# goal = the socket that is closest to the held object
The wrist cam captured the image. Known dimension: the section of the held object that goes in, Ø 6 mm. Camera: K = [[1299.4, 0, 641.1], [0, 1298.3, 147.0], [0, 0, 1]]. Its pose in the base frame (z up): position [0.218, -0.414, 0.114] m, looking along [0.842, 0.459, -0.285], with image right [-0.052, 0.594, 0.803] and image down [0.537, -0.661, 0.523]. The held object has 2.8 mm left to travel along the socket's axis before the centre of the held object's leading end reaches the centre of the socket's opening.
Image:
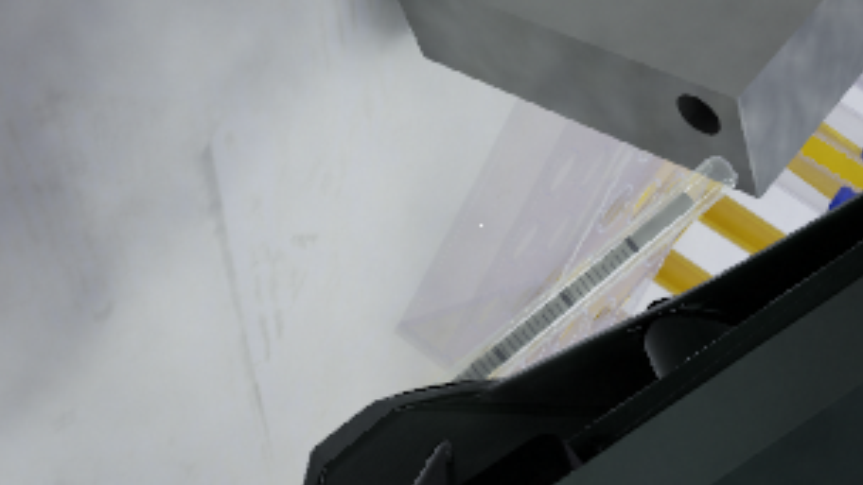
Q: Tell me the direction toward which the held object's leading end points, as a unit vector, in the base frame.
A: [-0.26, 0.93, 0.25]

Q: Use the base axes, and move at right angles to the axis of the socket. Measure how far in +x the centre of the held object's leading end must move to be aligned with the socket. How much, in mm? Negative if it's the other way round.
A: -3

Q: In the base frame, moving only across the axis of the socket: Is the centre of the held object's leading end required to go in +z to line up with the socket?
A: No

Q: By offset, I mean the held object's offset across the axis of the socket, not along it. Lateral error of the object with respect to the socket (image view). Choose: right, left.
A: Right

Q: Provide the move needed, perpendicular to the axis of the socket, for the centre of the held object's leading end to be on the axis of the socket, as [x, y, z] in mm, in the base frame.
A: [-3.3, 0.0, -8.2]

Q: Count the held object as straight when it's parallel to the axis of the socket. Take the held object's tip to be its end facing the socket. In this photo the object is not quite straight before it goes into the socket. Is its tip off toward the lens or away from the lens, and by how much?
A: Toward the lens, 19°

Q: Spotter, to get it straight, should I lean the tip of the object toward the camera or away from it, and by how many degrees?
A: Away from the camera, 19°

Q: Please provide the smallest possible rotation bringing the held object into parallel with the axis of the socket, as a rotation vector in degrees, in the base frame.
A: [-15, 0, -15]
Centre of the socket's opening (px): (698, 114)
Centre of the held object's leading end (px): (729, 166)
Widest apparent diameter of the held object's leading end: 37 px
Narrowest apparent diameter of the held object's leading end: 7 px
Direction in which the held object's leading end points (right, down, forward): [0.77, -0.62, 0.14]
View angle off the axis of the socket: 60 degrees
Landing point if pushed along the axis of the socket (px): (739, 153)
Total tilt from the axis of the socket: 21 degrees
